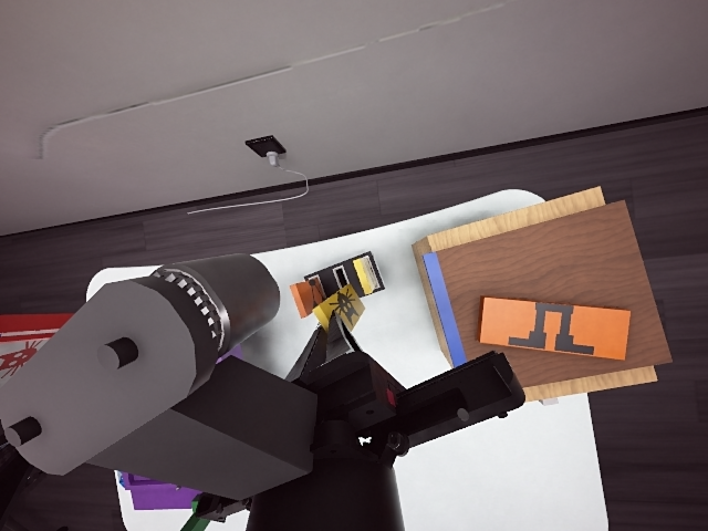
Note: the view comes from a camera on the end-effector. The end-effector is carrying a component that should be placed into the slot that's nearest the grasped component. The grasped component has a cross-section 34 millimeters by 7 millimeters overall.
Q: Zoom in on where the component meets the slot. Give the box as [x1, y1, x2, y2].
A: [290, 230, 410, 350]
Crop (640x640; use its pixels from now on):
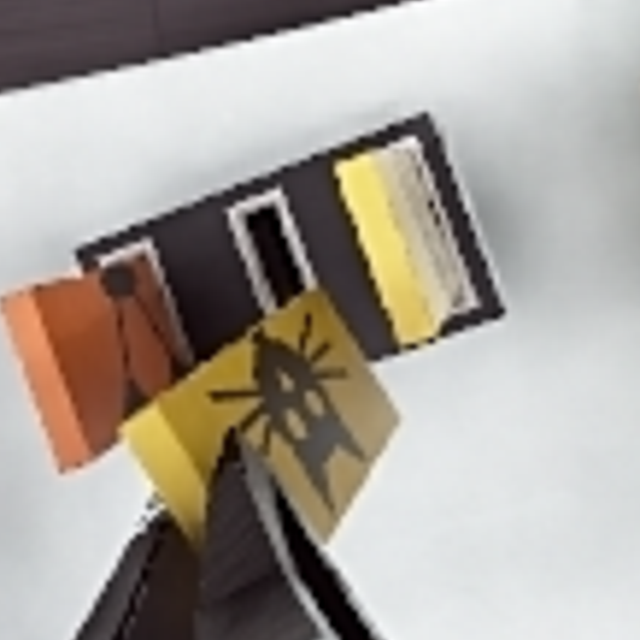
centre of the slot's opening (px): [283, 281]
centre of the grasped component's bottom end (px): [347, 359]
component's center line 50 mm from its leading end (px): [283, 429]
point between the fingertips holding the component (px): [232, 469]
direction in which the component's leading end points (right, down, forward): [0.23, -0.10, 0.97]
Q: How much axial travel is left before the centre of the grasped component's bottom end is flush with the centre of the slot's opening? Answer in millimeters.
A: Hard to tell from nearly end-on: roughly 0 to 26 mm. A side view would settle it.
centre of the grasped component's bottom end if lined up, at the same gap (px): [263, 292]
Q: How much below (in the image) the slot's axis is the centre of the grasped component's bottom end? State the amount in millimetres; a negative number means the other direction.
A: +14.0
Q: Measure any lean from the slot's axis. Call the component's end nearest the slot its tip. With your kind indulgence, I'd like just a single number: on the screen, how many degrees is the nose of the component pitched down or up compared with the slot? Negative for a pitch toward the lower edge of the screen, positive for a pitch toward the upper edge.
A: +4°
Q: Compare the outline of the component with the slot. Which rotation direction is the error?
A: Counterclockwise
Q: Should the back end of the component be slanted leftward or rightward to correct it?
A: It should be slanted rightward.
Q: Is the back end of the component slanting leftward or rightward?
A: It slants leftward.
